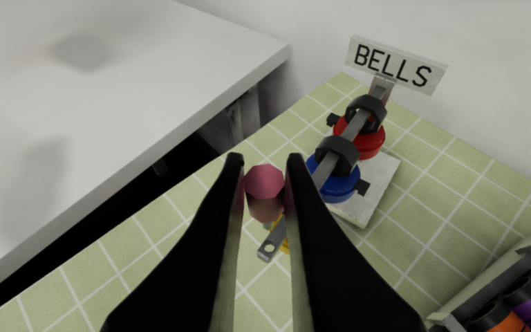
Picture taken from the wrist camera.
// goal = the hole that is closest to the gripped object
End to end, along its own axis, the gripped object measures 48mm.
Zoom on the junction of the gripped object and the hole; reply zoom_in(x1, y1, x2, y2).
zoom_in(210, 190, 310, 290)
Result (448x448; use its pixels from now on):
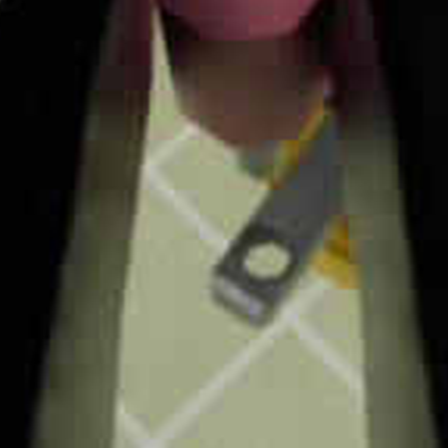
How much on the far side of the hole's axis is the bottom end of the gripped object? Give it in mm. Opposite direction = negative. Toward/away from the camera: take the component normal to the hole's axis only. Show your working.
Bottom at (260, 172), hole at (266, 251)
Gap along the axis ≈ 27.9 mm
Pushed straight in, it lands at (265, 256)
Its miss has a component of 4.2 px towards the camera
Scale that way ≈ 7.49 px/mm
Offset = 4.2 / 7.49 = 0.6 mm
=> -0.6
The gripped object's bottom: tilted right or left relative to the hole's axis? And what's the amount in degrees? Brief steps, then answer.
Bottom at (260, 172)
30 mm back along its center line: (250, 54)
If it were straight, that would be at (254, 48)
The difference has a component of 4.7 px left
At about 10.62 px/mm, that's 4.7 / 10.62 = 0.4 mm
Its tail end leans asin(0.4 / 30) = 1° that way, so its bottom points right
=> right, 1°
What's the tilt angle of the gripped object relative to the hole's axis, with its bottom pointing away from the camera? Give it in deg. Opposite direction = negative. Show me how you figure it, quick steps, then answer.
If it were straight, the gripped object would be seen about 22° from end-on
It's seen about 21° from end-on
Its tail end leans 22 - 21 = 1° towards the camera, so its bottom points away from the camera
=> +1
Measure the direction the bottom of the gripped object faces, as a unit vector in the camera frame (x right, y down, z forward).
[0.04, 0.55, 0.83]
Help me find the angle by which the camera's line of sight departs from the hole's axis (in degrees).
19°
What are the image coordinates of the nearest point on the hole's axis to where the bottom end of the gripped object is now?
(262, 168)
